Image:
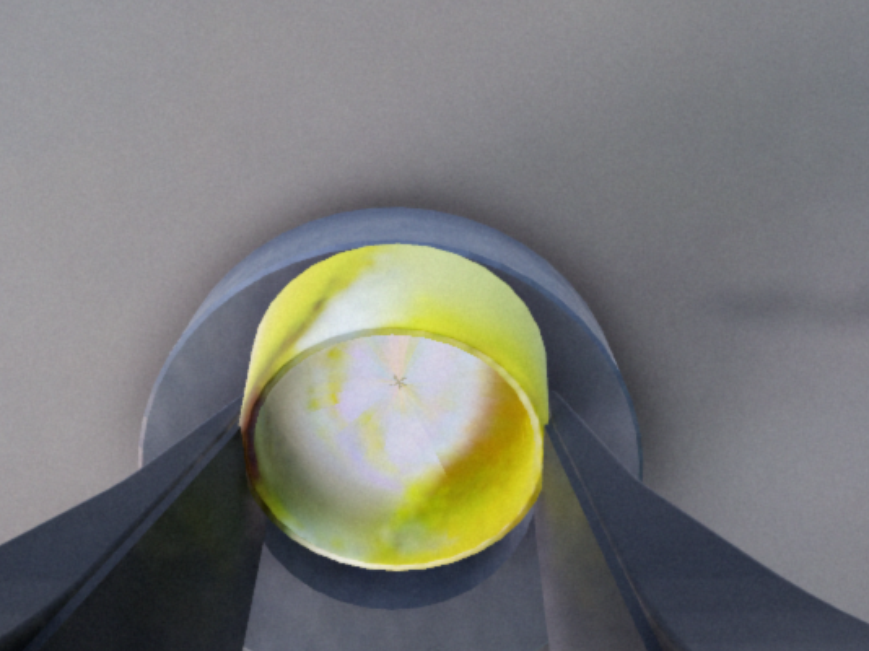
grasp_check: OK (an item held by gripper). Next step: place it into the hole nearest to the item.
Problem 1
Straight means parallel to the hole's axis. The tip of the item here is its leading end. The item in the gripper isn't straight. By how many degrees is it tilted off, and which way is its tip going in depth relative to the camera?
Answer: 11°, tip toward the camera
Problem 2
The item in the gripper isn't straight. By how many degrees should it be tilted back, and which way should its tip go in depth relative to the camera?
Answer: 11°, tip away from the camera
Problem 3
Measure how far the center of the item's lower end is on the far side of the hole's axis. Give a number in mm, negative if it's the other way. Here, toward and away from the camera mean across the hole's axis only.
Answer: -20
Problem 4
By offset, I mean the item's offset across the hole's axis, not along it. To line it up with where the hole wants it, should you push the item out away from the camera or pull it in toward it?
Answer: Push out
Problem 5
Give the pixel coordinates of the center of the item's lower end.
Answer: (400, 370)
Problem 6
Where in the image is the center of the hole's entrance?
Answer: (392, 484)
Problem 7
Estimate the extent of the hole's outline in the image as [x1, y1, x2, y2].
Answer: [245, 349, 537, 608]
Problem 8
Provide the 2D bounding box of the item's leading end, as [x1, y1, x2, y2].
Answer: [253, 241, 545, 483]
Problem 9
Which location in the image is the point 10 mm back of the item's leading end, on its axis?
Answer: (397, 415)
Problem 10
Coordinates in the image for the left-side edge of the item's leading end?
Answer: (252, 360)
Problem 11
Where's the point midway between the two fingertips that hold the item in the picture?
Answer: (394, 412)
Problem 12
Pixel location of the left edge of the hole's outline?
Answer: (244, 474)
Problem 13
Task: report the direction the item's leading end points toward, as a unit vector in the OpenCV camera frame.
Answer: [-0.01, -0.49, 0.87]
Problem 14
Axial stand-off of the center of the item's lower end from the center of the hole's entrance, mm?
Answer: 5 mm
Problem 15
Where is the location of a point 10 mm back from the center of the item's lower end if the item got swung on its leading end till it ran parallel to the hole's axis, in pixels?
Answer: (397, 402)
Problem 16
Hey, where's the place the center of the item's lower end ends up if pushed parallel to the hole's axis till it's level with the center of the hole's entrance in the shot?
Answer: (401, 355)
